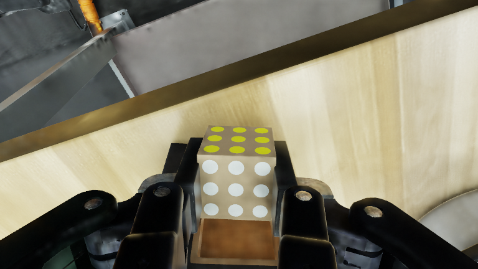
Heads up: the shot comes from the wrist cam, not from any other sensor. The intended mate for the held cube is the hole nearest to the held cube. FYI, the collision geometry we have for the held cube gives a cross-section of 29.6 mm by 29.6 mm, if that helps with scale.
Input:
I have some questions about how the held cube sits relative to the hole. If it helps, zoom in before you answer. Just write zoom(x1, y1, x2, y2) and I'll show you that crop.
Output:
zoom(130, 49, 350, 269)
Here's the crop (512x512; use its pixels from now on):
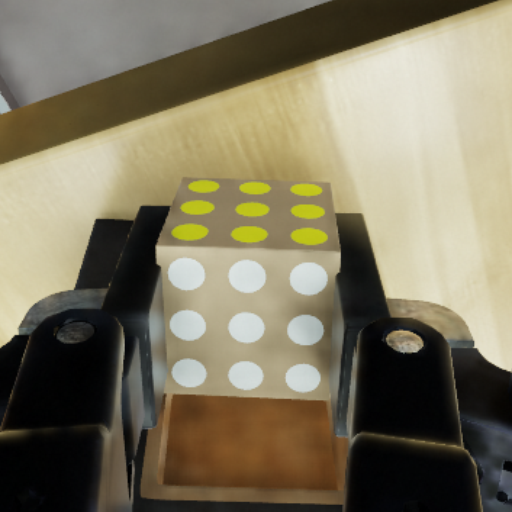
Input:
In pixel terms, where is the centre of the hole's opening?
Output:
x=257, y=404
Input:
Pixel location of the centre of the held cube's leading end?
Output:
x=250, y=348
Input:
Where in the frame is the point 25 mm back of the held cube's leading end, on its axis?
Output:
x=251, y=232
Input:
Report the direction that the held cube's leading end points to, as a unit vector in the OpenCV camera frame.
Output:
[-0.02, 0.92, 0.40]
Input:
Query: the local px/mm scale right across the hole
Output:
5.3
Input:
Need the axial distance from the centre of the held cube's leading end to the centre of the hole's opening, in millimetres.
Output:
6.2 mm
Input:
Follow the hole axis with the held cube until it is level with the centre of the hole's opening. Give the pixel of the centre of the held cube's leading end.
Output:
x=247, y=370
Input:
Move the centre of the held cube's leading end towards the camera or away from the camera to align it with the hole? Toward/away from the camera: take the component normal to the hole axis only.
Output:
towards
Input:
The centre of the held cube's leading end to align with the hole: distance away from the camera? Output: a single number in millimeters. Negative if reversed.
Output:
-8.3
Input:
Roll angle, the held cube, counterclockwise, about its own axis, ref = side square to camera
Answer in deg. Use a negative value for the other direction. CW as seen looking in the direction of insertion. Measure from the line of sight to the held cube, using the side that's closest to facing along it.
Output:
-2
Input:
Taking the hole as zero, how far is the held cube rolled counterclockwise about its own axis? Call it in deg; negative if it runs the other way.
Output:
-4
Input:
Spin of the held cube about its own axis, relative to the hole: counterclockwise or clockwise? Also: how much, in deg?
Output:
clockwise, 4°
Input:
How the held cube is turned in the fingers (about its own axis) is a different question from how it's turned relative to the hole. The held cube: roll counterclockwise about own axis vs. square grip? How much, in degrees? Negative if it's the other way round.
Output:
-1
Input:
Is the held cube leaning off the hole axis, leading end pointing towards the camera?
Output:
yes
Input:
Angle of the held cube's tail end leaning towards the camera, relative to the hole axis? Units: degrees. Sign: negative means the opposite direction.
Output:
-10
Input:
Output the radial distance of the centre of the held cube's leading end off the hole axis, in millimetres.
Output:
8.7 mm
